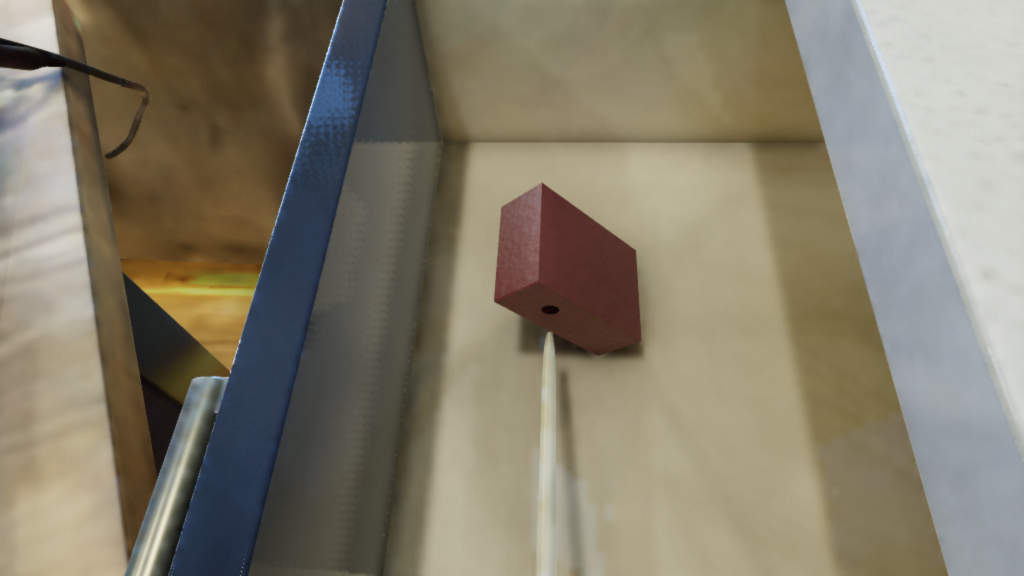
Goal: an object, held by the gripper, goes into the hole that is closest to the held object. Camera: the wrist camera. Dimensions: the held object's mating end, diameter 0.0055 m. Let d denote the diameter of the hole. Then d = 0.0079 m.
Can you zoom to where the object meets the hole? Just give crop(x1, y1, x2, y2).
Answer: crop(500, 270, 610, 380)
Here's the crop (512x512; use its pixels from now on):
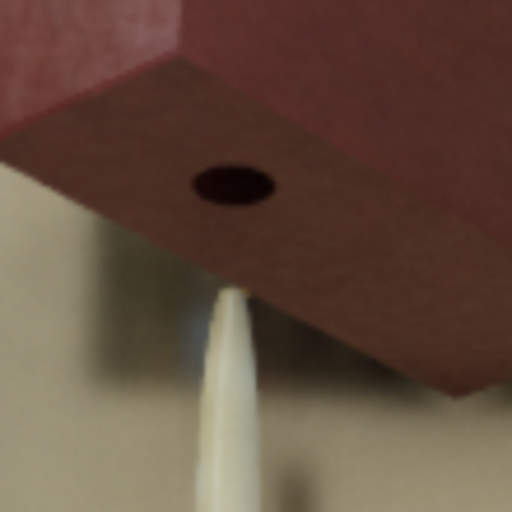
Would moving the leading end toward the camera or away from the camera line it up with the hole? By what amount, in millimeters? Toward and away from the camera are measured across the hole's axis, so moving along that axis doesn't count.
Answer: toward, 8.5 mm
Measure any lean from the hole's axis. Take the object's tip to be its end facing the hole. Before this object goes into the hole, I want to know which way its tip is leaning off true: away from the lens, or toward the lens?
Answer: Away from the lens
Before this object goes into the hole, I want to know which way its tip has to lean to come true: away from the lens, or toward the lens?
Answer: Toward the lens
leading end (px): (231, 293)
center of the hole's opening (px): (233, 185)
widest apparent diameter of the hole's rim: 84 px
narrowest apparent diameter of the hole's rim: 41 px
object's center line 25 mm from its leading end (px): (228, 475)
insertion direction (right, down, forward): [0.05, -0.86, 0.51]
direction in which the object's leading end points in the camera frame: [0.06, -0.59, 0.80]
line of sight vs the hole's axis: 61 deg
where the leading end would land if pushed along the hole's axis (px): (233, 228)
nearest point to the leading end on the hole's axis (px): (231, 251)
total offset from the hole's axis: 8.5 mm
